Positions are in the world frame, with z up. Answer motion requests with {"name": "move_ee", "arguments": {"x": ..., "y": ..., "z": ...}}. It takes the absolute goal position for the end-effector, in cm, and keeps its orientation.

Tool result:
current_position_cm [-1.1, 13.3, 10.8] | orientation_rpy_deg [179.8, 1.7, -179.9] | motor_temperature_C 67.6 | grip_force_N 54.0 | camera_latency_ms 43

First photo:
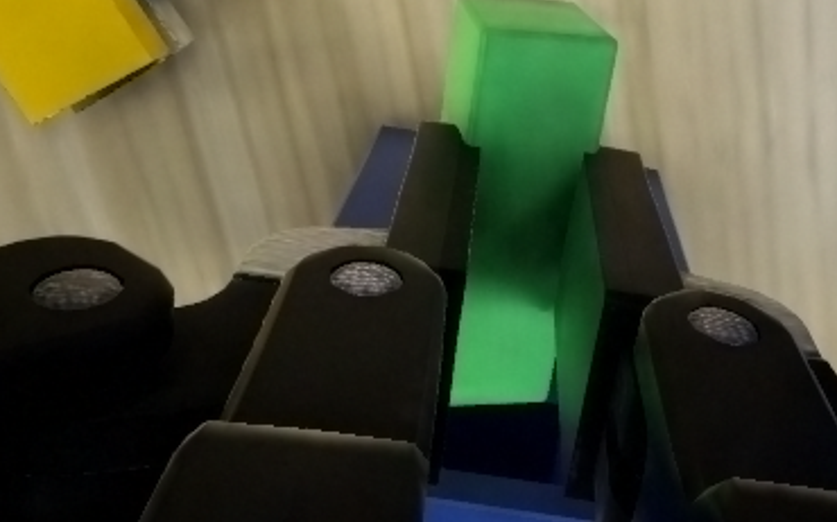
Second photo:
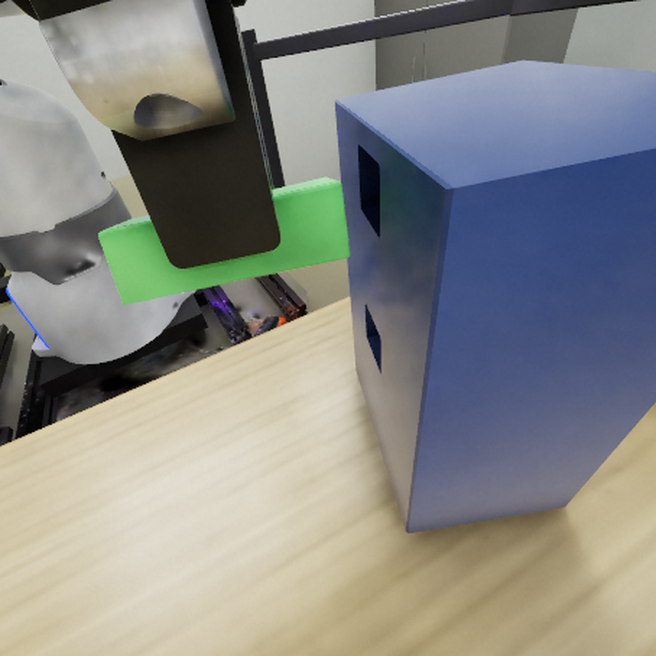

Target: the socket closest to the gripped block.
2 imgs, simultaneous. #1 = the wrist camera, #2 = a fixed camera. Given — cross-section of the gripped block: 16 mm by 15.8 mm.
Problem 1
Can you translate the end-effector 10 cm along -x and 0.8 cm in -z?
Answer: {"name": "move_ee", "arguments": {"x": -11.1, "y": 13.3, "z": 10.0}}
